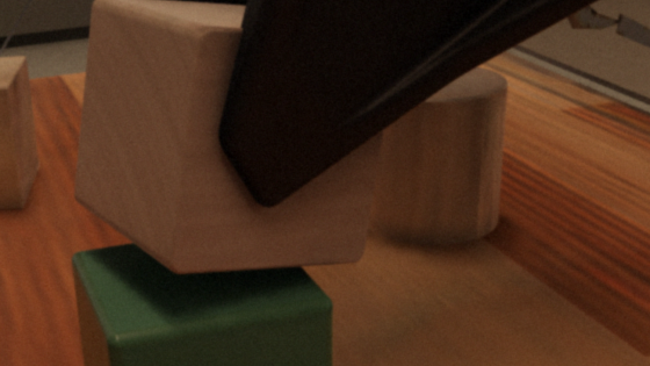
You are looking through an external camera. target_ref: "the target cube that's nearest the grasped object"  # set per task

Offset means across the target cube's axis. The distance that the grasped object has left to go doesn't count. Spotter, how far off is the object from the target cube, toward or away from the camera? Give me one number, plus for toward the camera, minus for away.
-4.3 mm
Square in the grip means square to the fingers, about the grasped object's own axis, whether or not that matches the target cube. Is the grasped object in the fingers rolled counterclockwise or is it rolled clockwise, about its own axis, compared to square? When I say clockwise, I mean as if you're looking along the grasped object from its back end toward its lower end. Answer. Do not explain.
counterclockwise
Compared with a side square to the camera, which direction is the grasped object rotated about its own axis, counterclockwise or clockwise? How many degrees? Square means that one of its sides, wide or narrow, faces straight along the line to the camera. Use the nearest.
counterclockwise, 33 deg
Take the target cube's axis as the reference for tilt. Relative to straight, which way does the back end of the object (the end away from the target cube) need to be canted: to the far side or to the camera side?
Camera side
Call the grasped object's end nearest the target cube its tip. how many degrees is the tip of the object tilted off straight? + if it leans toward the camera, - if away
+7°
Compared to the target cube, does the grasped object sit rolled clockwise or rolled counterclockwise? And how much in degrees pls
counterclockwise, 13 deg
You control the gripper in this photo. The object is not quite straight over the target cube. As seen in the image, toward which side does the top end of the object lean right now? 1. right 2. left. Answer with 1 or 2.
1
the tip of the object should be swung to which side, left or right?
right
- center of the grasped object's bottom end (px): [211, 232]
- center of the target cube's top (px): [193, 272]
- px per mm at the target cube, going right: 7.4
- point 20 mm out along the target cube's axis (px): [185, 132]
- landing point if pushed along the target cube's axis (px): [213, 258]
